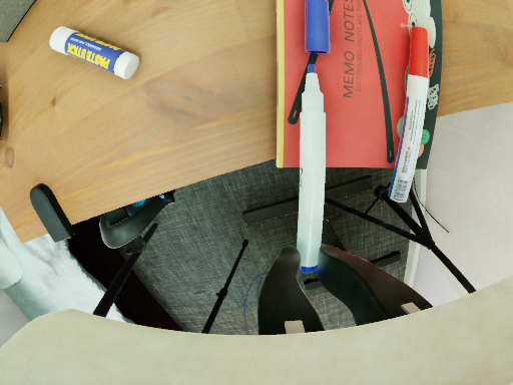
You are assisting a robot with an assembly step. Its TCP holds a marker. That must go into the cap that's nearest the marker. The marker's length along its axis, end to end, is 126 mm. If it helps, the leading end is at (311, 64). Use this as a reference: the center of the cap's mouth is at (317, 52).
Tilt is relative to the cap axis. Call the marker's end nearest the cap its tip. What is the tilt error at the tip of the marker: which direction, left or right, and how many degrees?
Left, 3°
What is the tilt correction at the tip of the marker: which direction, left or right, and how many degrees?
Right, 3°
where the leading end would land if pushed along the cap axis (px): (311, 49)
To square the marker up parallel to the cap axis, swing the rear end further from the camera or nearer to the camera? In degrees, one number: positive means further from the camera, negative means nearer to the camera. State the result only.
14
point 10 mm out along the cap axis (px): (317, 67)
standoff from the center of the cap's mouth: 9 mm
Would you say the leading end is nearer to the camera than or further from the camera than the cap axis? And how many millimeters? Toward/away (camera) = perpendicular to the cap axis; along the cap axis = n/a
Can't tell exactly from this view: somewhere between 11 mm nearer and 8 mm further. I'd look again from closer, or from another side.
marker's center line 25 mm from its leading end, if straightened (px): (310, 106)
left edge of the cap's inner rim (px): (307, 51)
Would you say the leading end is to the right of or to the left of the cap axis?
left
